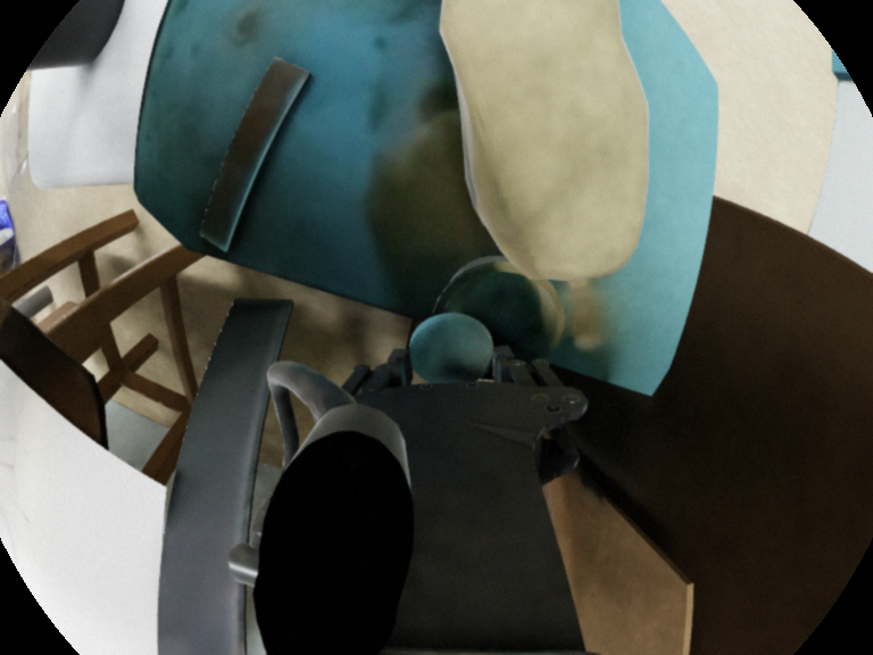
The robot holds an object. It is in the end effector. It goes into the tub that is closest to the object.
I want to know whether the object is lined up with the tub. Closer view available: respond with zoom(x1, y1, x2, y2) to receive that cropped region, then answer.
zoom(300, 130, 610, 440)
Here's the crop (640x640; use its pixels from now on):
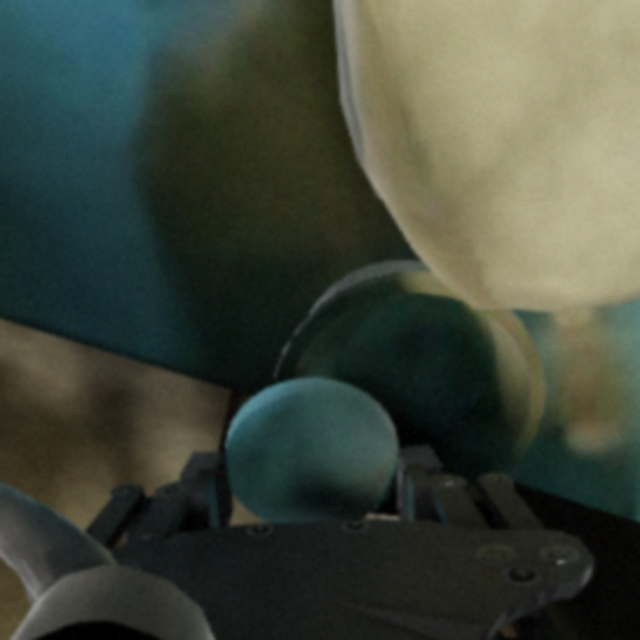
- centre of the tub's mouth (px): (411, 409)
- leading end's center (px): (312, 446)
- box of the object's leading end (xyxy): [229, 375, 394, 507]
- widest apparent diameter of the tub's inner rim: 245 px
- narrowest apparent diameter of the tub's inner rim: 209 px
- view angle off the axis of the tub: 32°
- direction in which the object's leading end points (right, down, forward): [0.03, -0.56, 0.83]
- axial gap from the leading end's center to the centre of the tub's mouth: 4.1 mm
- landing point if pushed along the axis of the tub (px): (312, 437)
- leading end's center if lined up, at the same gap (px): (412, 417)
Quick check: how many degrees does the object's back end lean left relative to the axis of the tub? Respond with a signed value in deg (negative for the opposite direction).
-1
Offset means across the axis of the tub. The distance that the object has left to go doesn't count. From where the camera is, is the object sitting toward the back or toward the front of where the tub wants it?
back
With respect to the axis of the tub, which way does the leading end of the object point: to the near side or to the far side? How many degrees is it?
3° to the near side
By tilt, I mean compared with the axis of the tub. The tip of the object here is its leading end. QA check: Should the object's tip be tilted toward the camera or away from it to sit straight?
The tip should be tilted 3° away from the camera.
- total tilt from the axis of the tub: 3°
